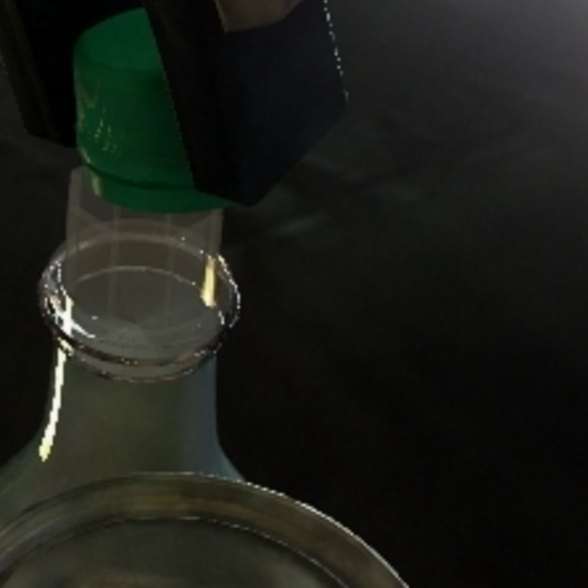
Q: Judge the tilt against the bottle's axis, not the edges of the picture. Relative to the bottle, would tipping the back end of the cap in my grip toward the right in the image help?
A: Yes
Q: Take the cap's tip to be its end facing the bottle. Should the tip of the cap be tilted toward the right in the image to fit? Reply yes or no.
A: no
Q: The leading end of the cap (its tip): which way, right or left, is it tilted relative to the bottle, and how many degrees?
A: Right, 8°
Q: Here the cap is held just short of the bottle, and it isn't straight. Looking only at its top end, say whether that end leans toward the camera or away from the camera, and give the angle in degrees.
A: Away from the camera, 9°
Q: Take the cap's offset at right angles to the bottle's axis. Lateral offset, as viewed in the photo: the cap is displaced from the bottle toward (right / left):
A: Right
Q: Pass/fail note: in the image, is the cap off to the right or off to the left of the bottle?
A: Off to the right
